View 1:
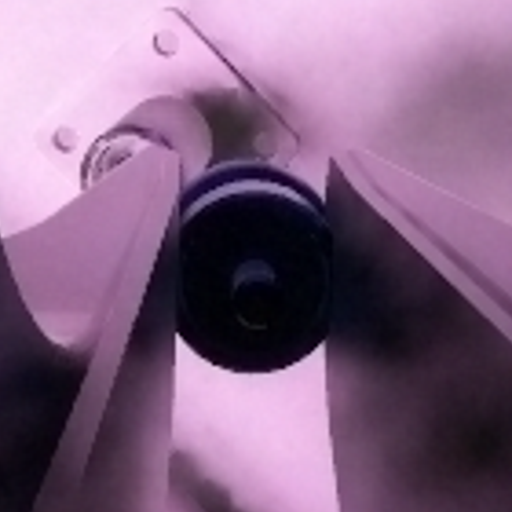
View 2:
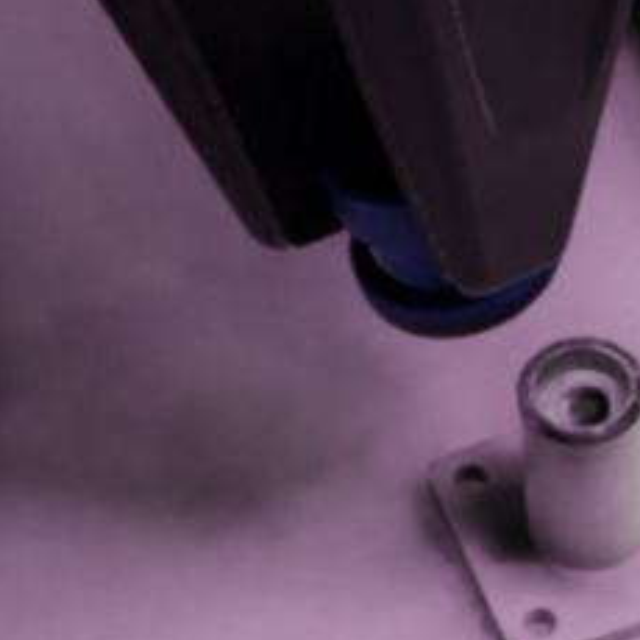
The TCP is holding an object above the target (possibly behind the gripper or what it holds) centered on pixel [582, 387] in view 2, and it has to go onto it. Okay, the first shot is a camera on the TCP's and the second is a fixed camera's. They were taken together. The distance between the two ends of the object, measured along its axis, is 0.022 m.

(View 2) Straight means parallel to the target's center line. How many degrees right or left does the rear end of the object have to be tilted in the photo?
11° right.

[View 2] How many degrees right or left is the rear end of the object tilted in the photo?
11° left.

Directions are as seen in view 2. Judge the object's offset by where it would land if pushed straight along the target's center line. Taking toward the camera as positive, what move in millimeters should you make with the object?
8.2 mm

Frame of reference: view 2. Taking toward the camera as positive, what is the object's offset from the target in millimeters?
-8.2 mm

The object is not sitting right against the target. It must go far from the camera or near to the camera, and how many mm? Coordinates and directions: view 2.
Near to the camera, by 8.2 mm.

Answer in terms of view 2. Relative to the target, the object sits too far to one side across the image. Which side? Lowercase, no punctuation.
left

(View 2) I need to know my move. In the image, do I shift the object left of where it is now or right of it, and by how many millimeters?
Right of it, 6.9 mm

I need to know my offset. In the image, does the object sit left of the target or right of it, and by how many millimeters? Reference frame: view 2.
Left of it, 6.9 mm
